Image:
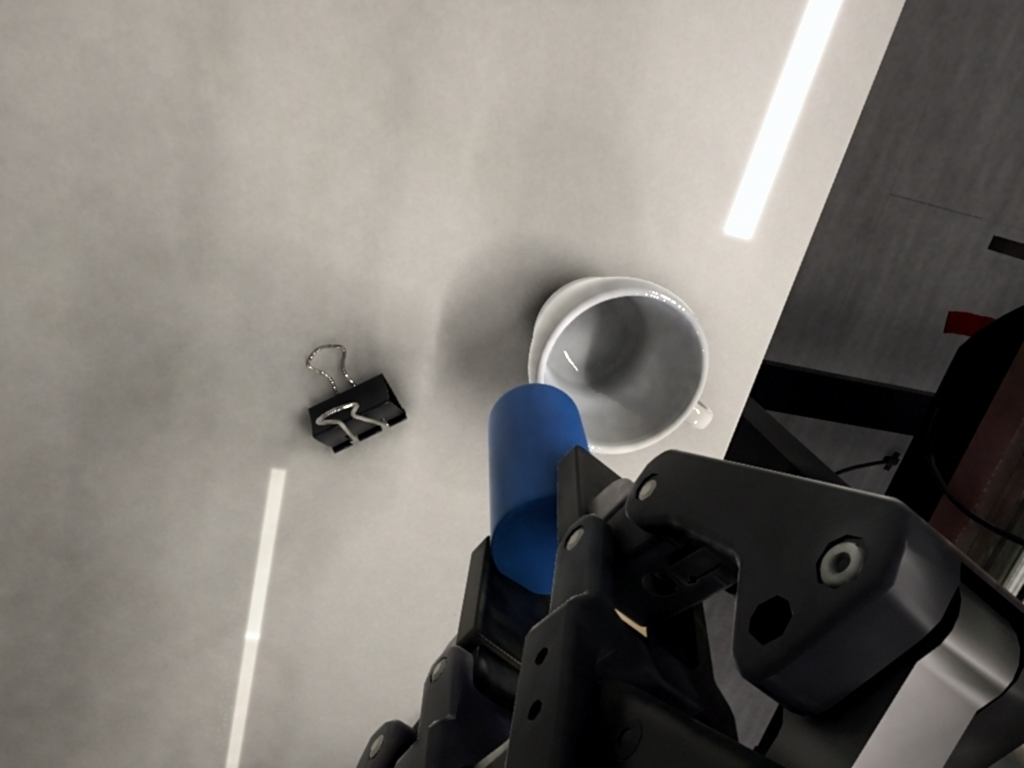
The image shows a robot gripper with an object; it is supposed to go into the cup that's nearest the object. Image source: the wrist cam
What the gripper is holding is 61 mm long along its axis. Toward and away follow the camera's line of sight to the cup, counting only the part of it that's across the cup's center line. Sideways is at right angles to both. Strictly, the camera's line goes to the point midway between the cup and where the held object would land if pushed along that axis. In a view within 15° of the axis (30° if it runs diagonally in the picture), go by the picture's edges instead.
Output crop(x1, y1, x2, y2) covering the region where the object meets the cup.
crop(270, 70, 880, 680)
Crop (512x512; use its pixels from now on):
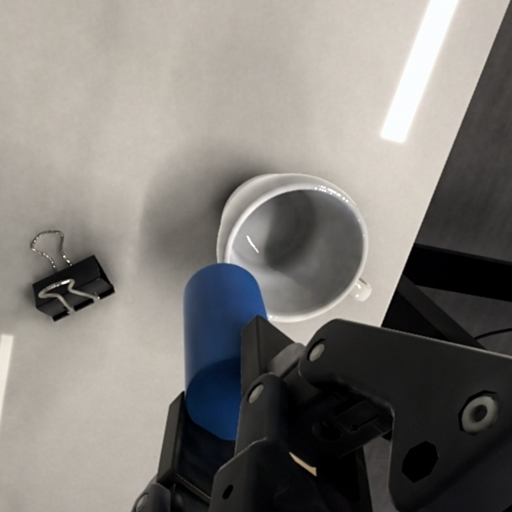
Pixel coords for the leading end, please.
(221, 297)
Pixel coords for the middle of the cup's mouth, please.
(296, 256)
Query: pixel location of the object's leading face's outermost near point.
(202, 267)
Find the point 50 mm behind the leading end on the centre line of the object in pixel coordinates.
(233, 377)
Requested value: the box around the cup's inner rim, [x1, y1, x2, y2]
[229, 189, 362, 317]
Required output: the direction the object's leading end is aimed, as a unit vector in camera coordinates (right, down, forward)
[-0.04, -0.43, 0.90]
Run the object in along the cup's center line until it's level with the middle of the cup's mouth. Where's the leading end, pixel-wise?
(212, 277)
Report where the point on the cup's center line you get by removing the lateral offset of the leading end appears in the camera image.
(311, 275)
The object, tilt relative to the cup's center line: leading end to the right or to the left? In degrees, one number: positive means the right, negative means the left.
+7.0
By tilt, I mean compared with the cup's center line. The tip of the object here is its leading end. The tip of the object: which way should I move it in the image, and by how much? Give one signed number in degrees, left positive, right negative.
7.0°
